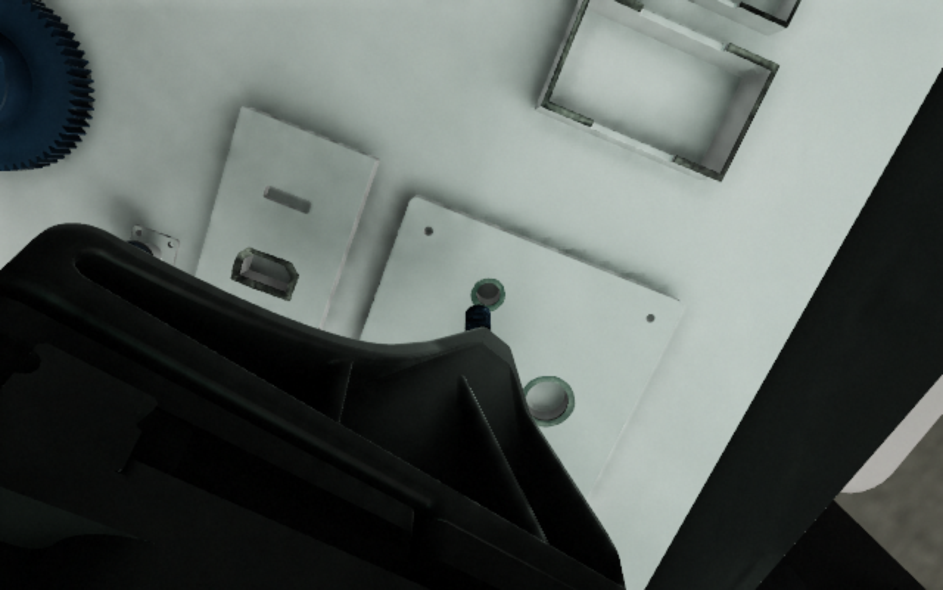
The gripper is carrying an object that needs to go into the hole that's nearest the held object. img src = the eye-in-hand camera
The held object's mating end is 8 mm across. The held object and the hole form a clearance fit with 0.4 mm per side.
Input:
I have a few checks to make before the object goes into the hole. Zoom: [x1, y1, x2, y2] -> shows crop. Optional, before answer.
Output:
[370, 230, 520, 380]
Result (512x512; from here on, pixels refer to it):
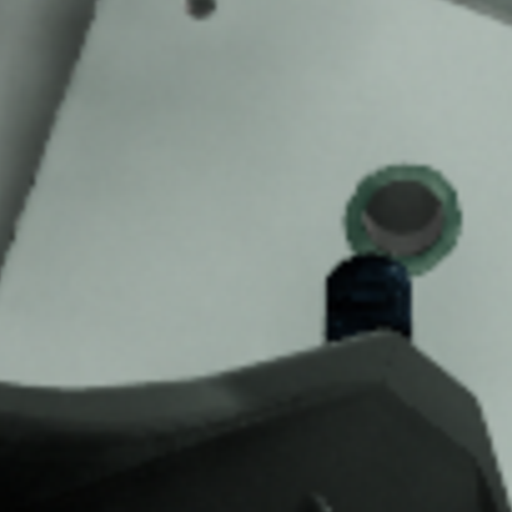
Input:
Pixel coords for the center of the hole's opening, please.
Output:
(404, 218)
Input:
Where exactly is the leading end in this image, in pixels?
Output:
(368, 283)
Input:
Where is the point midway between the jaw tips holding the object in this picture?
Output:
(354, 408)
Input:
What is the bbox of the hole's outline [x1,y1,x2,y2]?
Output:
[363, 179, 444, 257]
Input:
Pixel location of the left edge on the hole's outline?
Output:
(363, 218)
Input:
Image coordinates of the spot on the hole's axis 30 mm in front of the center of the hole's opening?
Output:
(411, 298)
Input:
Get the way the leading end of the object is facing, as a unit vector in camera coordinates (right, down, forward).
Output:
[0.01, -0.63, 0.77]
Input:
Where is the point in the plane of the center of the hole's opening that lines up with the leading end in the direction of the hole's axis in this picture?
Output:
(366, 200)
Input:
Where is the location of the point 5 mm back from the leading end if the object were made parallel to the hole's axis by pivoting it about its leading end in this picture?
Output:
(368, 299)
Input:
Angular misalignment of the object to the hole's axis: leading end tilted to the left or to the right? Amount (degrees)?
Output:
0°
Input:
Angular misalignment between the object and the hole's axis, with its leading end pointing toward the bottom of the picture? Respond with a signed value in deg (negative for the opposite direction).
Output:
-25
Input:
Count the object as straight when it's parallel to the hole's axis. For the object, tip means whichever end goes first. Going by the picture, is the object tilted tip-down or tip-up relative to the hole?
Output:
tip-up
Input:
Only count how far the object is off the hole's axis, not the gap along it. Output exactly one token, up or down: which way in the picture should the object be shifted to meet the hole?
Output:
down
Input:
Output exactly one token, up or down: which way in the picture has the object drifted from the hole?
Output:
up
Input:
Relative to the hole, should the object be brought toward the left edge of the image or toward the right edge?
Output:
It should be brought toward the right edge.
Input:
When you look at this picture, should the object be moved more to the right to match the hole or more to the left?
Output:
right
